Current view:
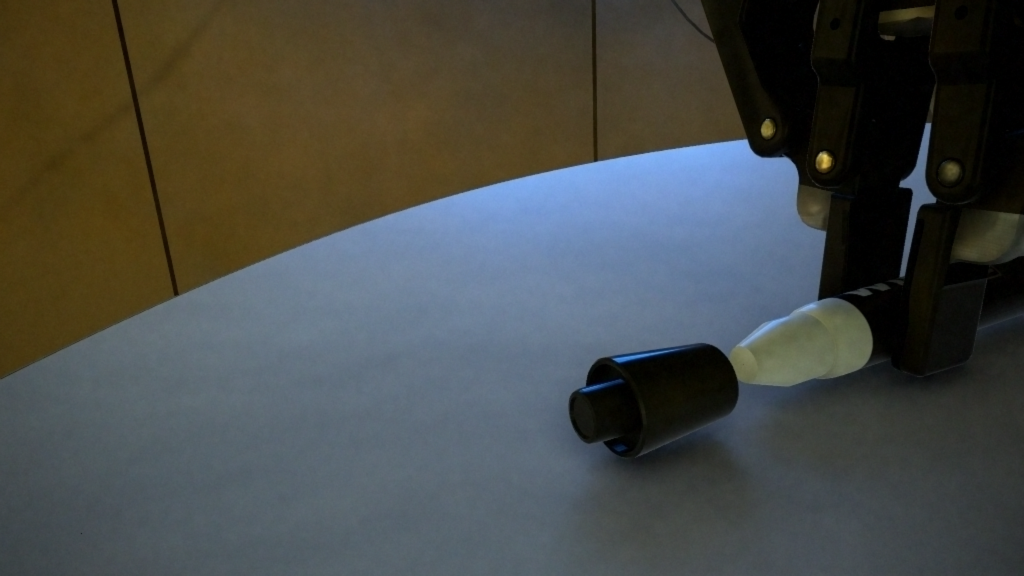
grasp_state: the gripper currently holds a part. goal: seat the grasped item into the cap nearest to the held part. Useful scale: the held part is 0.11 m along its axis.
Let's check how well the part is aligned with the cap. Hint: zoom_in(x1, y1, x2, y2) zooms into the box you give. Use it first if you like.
zoom_in(630, 230, 940, 540)
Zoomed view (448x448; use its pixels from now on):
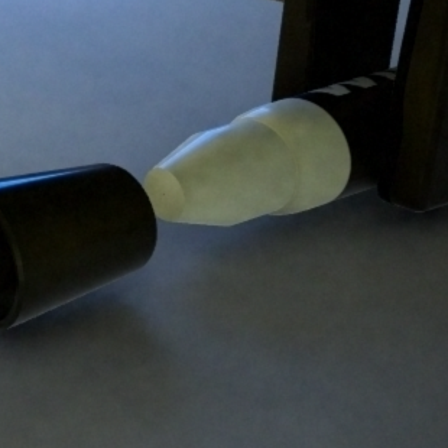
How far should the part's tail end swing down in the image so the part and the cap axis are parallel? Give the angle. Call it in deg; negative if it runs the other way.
1
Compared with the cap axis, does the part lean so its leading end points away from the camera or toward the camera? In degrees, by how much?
1 degree away
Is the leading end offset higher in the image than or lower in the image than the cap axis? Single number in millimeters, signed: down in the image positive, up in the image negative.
-1
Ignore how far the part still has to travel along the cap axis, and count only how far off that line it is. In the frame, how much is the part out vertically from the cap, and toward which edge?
1 mm, toward the top edge
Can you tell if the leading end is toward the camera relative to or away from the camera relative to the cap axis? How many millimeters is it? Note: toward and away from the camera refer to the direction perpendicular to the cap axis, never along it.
2 mm away
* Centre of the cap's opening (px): [115, 217]
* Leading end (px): [163, 194]
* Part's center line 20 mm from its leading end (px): [262, 164]
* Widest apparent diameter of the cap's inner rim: 108 px
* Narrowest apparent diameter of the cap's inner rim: 68 px
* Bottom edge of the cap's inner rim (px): [133, 269]
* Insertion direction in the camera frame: [-0.89, 0.16, -0.42]
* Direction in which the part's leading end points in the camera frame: [-0.89, 0.19, -0.41]
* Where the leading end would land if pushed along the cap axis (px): [104, 211]
